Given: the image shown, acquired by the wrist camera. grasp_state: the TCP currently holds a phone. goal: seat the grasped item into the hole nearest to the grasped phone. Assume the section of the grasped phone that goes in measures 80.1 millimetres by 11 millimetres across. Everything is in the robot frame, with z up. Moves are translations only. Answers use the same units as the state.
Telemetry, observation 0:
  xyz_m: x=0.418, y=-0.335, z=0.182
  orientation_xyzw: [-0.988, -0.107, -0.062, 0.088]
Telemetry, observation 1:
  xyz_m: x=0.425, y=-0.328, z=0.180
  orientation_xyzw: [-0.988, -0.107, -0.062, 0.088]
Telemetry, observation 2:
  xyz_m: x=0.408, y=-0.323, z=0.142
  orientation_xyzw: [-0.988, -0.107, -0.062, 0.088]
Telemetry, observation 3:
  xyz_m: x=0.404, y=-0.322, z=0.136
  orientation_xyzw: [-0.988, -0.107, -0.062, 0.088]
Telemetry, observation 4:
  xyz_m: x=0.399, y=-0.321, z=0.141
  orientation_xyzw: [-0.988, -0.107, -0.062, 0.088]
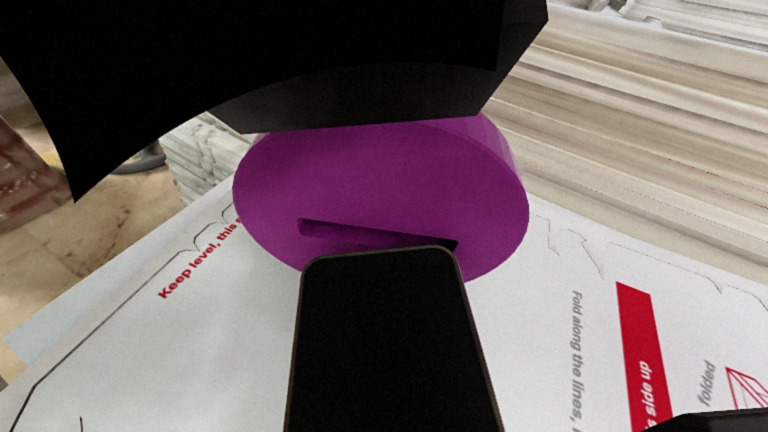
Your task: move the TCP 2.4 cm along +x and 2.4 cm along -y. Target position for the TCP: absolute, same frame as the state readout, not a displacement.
x=0.423, y=-0.345, z=0.141
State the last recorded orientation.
[-0.988, -0.107, -0.062, 0.088]
